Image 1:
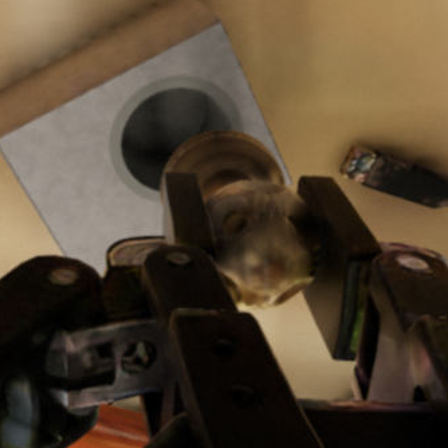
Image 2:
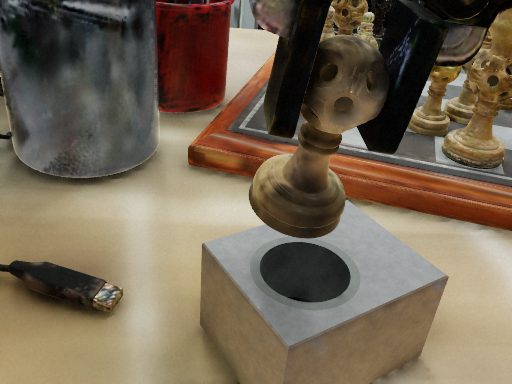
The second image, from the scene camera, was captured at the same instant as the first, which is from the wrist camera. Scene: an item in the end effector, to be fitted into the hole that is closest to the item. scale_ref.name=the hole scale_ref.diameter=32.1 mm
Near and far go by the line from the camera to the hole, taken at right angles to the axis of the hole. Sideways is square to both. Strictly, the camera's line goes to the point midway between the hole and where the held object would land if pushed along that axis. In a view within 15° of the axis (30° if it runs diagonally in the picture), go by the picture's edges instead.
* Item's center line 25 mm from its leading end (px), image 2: [317, 144]
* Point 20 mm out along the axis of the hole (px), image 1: [193, 169]
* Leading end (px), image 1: [220, 189]
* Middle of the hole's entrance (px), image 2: [305, 269]
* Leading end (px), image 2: [294, 203]
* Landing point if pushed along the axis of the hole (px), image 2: [286, 263]
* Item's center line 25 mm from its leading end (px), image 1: [237, 216]
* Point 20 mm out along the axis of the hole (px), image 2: [312, 223]
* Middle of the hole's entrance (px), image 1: [176, 141]
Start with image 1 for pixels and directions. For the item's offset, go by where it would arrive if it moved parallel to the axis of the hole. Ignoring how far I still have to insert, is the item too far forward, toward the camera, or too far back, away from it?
It's too far back.
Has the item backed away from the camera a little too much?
Yes
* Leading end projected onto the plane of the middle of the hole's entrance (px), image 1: [197, 152]
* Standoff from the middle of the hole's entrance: 25 mm
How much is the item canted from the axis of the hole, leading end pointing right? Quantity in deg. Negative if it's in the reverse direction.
1
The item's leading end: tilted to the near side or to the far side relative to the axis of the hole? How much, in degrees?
13 degrees to the far side
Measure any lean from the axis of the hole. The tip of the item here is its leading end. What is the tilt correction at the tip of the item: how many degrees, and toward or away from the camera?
13° toward the camera
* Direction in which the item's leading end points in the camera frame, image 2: [-0.22, 0.72, 0.66]
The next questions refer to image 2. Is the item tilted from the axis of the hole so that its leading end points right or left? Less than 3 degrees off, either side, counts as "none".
Left
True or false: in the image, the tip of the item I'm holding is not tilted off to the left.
False
